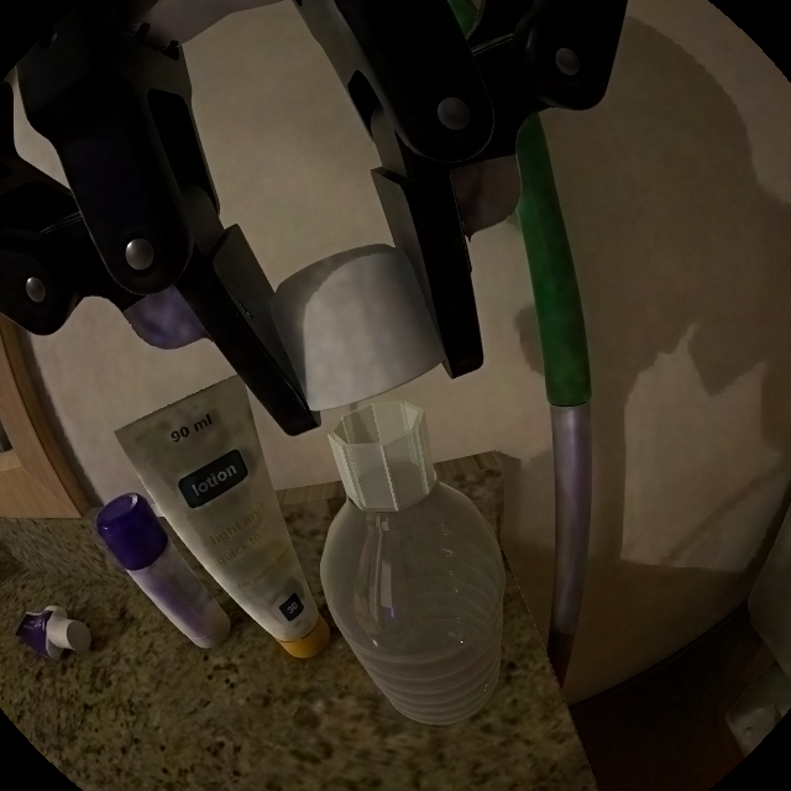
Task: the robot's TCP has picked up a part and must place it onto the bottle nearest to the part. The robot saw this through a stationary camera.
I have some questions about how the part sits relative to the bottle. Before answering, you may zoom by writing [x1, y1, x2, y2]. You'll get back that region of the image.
[210, 220, 590, 600]
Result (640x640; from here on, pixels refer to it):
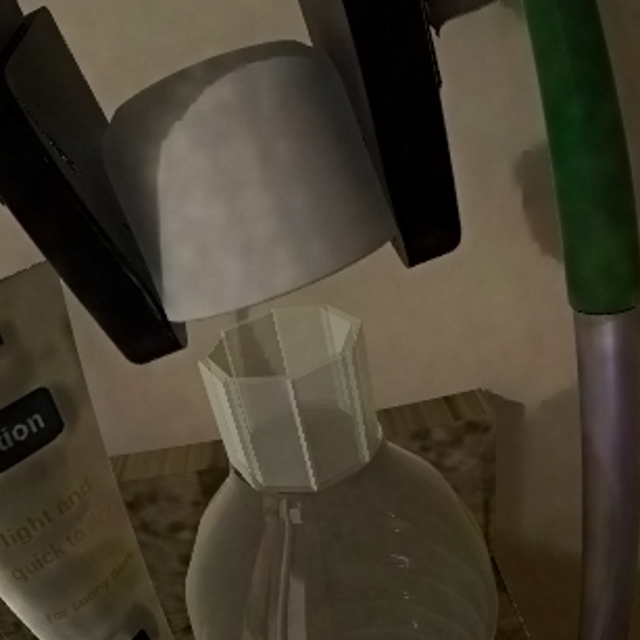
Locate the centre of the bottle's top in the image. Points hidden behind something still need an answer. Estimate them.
(279, 340)
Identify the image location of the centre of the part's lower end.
(280, 267)
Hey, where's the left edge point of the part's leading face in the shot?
(164, 314)
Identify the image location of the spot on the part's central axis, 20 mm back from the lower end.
(214, 102)
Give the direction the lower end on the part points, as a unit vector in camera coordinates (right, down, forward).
[0.35, 0.90, 0.25]
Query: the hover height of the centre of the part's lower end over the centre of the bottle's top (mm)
13.7 mm
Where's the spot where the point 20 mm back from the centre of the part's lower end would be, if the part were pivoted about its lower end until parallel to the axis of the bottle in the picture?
(243, 92)
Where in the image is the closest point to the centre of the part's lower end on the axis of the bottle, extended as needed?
(258, 246)
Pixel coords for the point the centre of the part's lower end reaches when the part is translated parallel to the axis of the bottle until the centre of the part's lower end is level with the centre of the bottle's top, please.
(302, 371)
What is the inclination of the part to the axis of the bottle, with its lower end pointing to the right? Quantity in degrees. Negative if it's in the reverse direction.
9.2
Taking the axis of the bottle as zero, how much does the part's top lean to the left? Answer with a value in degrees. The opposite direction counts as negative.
9.2
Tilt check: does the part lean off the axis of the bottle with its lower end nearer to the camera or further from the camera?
Nearer
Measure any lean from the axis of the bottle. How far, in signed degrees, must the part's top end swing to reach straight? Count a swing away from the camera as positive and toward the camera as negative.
-8.4°
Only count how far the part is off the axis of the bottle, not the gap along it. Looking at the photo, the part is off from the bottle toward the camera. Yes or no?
Yes
